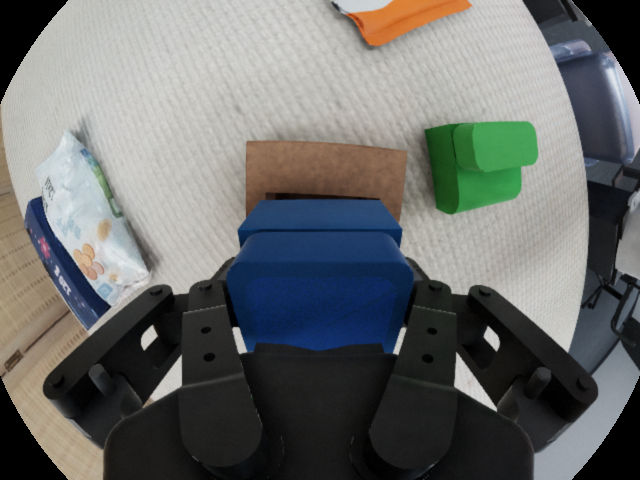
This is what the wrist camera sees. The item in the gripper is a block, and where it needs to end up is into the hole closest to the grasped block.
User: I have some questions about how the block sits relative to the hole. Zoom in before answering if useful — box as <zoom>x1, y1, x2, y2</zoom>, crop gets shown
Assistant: <zoom>200, 130, 440, 370</zoom>
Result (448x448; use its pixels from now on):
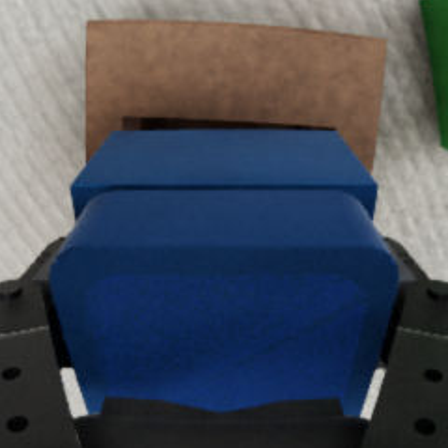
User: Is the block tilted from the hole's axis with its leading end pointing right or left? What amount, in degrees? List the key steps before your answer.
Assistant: Leading end at (224, 230)
50 mm back along its center line: (224, 349)
If it were straight, that would be at (228, 325)
The difference has a component of 5.4 px left
At about 4.94 px/mm, that's 5.4 / 4.94 = 1.1 mm
Its rear end leans asin(1.1 / 50) = 1° that way, so its leading end points right
Final answer: Right, 1 degree
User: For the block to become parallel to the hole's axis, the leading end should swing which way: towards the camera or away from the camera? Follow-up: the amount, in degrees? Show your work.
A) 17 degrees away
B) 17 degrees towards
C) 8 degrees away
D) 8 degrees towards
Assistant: If it were straight, the block would be seen about 22° from end-on
It's seen about 30° from end-on
Its rear end leans 30 - 22 = 8° away from the camera, so its leading end points towards the camera
Final answer: C
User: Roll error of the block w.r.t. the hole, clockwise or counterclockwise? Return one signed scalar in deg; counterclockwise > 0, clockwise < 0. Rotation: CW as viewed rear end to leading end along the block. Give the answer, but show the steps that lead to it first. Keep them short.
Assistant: Across its leading end, its midline runs from (121, 230) to (327, 229)
Matched to the hole, that would run from (121, 224) to (326, 235)
So it's rolled about 3° counterclockwise
Final answer: 3
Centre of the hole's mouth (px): (224, 222)
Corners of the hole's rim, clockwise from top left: (122, 116), (336, 128), (310, 311), (126, 304)
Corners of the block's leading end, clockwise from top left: (110, 131), (337, 130), (316, 309), (132, 310)
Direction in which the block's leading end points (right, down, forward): [0.00, -0.44, 0.90]
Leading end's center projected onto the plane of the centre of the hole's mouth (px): (224, 221)
